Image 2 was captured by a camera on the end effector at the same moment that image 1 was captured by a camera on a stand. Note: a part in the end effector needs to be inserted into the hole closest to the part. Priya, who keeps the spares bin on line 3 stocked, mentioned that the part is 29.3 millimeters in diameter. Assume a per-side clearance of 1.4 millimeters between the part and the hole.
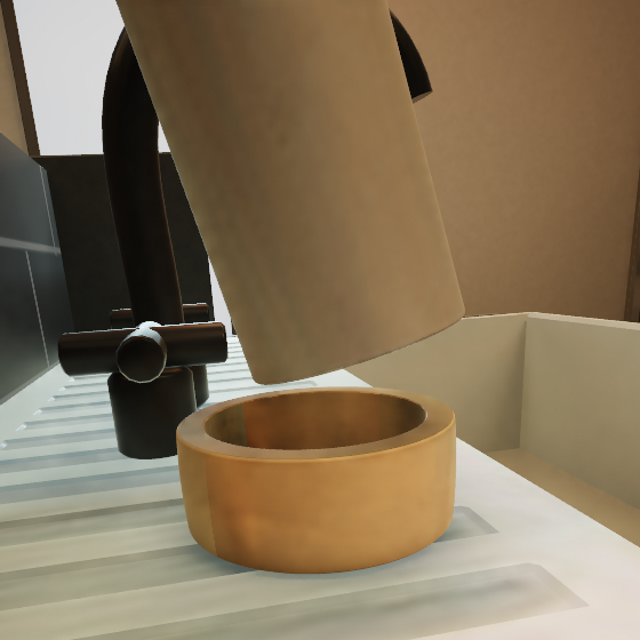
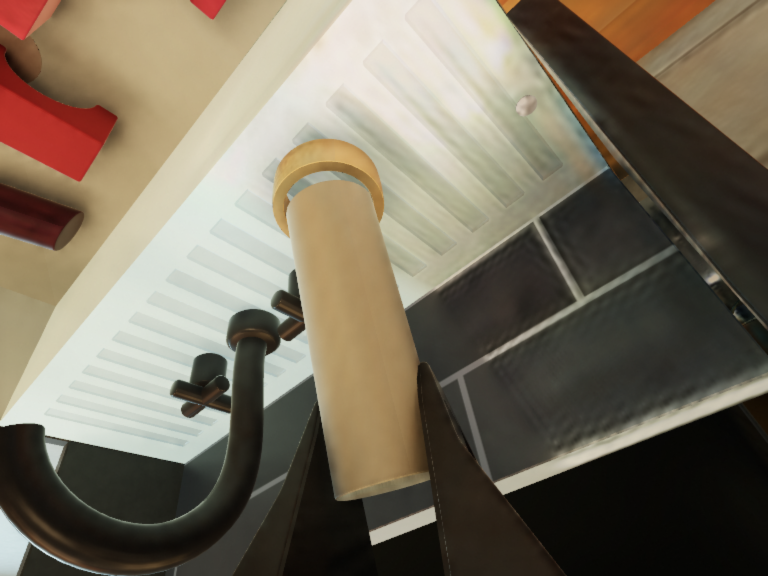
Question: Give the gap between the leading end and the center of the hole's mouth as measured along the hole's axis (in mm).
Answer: 10.2
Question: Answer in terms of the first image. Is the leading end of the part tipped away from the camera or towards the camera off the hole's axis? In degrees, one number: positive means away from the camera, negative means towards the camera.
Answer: -1
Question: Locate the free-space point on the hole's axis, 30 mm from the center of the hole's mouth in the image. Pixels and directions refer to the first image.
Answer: (301, 196)
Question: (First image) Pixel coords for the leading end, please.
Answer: (356, 347)
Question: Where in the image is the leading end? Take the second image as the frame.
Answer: (330, 209)
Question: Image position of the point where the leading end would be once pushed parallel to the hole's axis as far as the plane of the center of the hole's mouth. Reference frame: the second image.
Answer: (328, 192)
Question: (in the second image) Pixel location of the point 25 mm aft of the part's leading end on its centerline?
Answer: (344, 271)
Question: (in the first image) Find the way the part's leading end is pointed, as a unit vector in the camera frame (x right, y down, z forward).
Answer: [0.32, 0.91, 0.25]
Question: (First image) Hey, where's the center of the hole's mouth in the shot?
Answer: (314, 414)
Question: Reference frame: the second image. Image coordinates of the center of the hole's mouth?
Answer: (329, 210)
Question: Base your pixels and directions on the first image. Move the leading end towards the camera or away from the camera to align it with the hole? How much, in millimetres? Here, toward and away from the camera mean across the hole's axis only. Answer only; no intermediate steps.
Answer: 4.2 mm away
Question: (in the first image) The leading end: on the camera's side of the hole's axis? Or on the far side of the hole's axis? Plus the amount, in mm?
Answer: 4.2 mm to the camera's side
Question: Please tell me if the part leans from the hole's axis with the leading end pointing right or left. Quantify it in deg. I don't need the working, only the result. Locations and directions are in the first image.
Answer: 15° right
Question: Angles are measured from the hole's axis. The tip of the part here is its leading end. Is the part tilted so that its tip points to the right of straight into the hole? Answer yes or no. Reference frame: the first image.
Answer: yes
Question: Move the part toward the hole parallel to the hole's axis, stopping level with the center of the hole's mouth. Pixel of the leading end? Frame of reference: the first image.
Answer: (358, 420)
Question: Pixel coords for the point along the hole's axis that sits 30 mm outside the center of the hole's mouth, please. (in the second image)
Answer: (333, 267)
